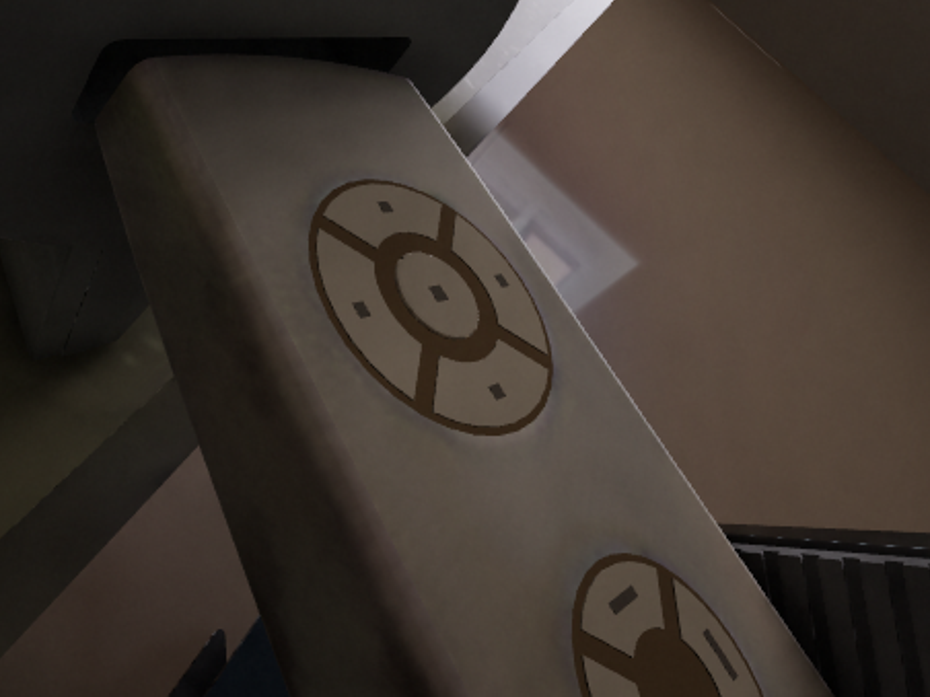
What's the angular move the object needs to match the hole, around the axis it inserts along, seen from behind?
7 degrees counterclockwise

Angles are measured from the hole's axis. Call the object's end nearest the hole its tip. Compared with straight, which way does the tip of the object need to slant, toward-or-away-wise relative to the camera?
Toward the camera

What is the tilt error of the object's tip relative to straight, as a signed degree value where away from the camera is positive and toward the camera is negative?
+2°
